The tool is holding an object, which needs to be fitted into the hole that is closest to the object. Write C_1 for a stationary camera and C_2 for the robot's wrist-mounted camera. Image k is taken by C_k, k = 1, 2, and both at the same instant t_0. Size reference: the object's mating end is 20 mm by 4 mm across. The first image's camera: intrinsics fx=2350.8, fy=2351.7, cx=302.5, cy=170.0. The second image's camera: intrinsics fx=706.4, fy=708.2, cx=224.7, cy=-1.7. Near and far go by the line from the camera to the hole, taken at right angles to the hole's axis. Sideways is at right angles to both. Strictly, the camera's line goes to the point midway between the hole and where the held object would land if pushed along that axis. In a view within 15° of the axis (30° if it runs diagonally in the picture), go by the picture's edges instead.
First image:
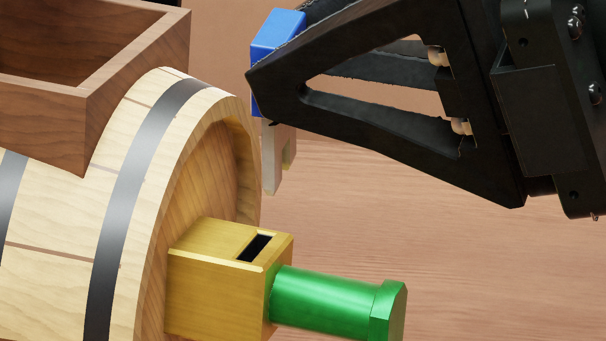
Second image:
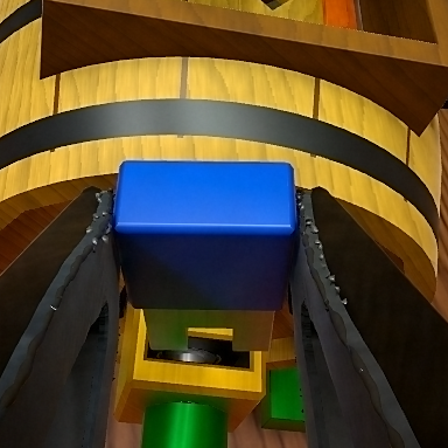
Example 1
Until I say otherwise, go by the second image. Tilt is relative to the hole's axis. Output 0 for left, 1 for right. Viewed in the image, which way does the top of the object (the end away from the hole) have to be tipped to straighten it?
1
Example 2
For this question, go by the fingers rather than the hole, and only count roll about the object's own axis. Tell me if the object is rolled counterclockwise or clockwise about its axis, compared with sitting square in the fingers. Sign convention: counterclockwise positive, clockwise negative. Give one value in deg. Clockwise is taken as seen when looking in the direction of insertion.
-1
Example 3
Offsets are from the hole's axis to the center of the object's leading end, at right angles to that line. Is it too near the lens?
Yes
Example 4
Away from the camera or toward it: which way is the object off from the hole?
toward
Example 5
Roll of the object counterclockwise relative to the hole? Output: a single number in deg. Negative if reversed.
1
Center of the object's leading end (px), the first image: [279, 179]
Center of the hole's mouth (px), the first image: [254, 245]
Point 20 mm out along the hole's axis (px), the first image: [258, 183]
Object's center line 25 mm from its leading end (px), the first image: [278, 106]
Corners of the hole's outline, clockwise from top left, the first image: [257, 230], [274, 233], [251, 261], [233, 258]
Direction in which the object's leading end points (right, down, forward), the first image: [0.00, 0.83, 0.56]
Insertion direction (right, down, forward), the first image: [-0.07, 0.92, 0.39]
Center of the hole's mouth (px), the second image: [199, 348]
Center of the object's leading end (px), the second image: [210, 344]
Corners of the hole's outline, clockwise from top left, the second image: [149, 329], [251, 340], [251, 368], [146, 357]
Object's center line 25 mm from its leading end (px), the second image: [208, 283]
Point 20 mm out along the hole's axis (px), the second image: [219, 312]
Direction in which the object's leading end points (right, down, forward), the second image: [0.00, 0.71, 0.71]
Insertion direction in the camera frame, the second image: [-0.21, 0.68, 0.70]
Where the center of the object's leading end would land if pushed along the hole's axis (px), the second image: [187, 384]
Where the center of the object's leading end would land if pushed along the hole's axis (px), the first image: [274, 253]
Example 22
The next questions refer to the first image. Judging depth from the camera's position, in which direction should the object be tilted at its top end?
Away from the camera's position
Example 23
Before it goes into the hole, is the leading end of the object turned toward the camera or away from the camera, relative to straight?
away
